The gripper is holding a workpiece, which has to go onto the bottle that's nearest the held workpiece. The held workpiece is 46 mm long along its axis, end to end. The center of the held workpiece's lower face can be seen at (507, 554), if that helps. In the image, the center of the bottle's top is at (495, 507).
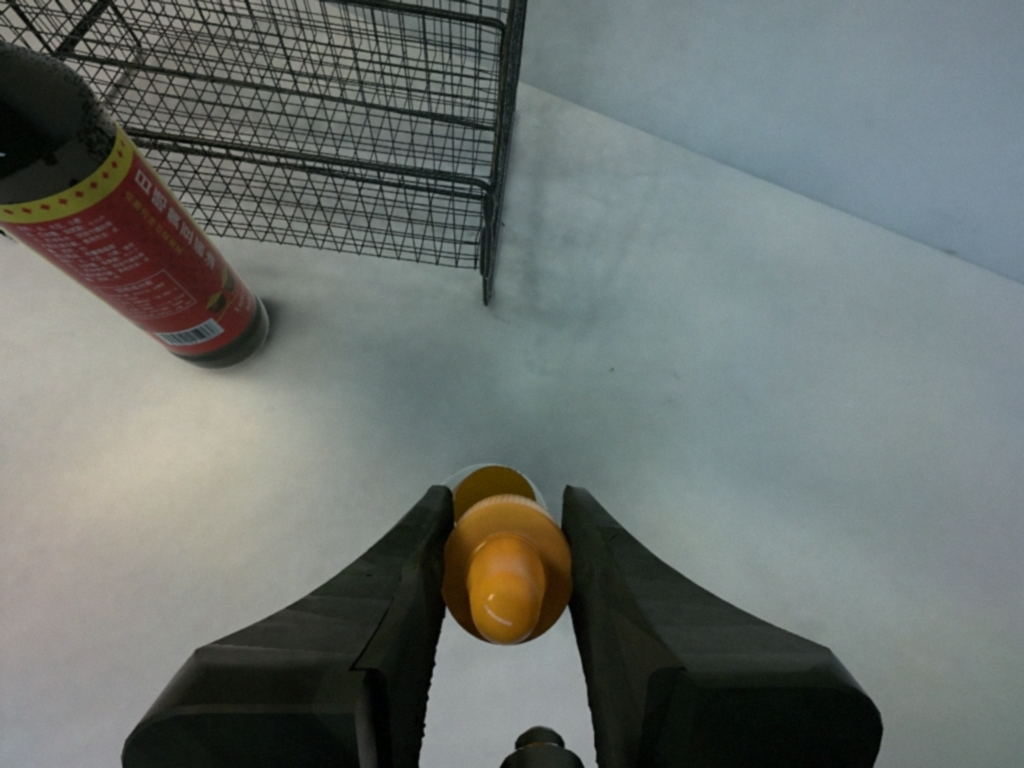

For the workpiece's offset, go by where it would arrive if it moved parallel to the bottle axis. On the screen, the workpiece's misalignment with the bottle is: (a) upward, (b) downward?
(b) downward

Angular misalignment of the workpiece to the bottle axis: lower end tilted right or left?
Right

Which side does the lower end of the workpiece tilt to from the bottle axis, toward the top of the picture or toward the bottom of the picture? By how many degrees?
13 degrees up

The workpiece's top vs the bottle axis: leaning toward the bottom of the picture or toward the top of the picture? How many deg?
13 degrees down

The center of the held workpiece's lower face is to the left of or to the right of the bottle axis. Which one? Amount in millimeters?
3 mm right

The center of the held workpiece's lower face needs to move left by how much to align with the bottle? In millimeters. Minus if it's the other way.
3

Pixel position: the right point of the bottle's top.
(537, 507)

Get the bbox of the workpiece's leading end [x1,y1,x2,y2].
[448, 494, 566, 618]

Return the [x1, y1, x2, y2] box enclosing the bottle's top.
[453, 465, 536, 551]

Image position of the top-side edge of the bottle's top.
(496, 464)

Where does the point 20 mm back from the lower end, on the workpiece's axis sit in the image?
(506, 574)

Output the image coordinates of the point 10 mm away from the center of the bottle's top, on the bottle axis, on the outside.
(497, 502)

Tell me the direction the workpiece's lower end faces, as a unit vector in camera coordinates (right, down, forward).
[0.00, 0.17, 0.99]

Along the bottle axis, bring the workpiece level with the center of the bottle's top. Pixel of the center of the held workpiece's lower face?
(503, 556)
